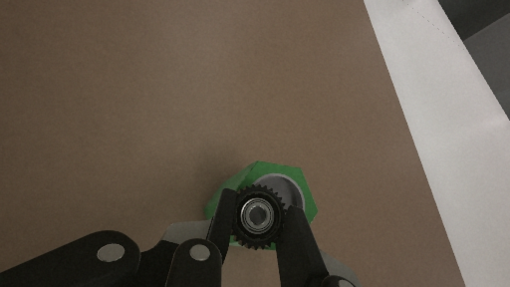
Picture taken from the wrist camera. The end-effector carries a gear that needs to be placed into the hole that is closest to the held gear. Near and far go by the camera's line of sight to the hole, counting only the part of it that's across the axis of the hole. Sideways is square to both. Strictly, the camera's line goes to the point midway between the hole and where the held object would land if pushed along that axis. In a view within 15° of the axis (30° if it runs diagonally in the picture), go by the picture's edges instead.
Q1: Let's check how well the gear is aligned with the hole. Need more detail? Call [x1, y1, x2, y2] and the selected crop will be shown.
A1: [130, 117, 300, 287]
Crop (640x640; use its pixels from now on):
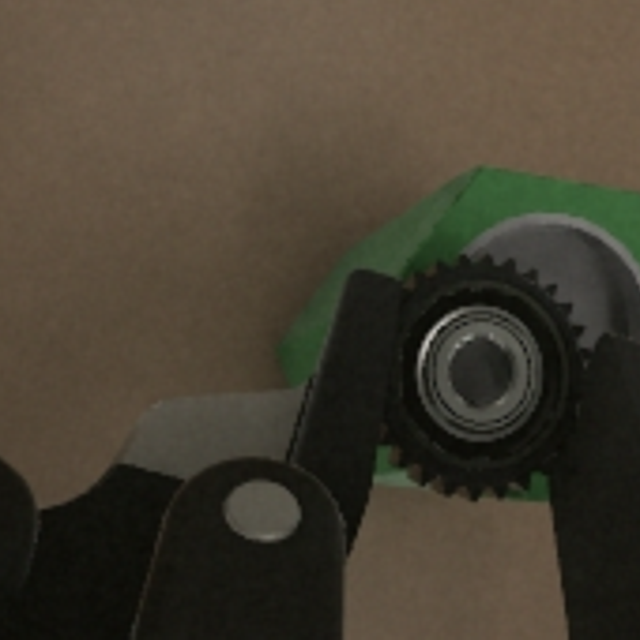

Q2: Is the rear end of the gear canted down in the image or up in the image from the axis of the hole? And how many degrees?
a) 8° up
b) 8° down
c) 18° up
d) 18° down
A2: a

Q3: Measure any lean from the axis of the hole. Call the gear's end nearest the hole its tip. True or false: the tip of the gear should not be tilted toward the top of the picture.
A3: False

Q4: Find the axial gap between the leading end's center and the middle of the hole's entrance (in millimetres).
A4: 2.3 mm

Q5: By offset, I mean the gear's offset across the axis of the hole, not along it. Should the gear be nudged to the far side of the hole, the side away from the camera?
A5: Yes

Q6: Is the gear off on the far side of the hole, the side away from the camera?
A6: No

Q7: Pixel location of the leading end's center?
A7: (463, 375)

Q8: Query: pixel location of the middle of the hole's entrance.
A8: (548, 334)

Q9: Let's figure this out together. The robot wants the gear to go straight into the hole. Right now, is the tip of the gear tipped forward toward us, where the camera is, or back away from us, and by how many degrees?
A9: Back away from us, 6 degrees.

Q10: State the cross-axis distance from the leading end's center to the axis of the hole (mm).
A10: 13.8 mm
